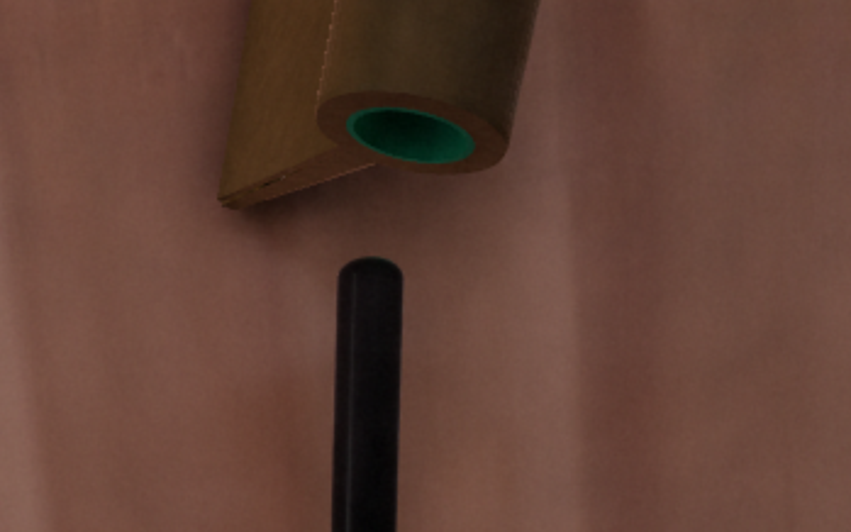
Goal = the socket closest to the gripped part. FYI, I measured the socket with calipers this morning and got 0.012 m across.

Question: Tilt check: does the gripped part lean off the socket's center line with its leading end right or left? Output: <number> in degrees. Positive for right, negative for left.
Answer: -10
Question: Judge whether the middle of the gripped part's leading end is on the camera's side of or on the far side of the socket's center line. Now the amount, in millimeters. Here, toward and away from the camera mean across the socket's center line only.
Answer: far side, 0.2 mm
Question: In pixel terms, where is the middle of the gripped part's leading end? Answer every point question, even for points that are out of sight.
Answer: [370, 256]
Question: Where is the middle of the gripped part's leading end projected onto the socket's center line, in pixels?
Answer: [385, 259]
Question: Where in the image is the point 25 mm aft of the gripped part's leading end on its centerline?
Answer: [364, 492]
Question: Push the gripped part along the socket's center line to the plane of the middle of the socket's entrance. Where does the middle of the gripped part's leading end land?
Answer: [395, 134]
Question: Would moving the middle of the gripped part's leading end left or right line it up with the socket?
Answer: right
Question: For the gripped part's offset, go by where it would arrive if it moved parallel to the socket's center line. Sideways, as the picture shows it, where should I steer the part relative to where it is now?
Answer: Further right
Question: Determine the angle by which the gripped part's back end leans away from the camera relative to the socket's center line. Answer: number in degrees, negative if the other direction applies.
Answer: 4
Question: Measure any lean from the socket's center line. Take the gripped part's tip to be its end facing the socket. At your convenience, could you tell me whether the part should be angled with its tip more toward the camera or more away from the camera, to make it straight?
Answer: Away
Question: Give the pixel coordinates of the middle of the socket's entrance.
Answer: [410, 137]
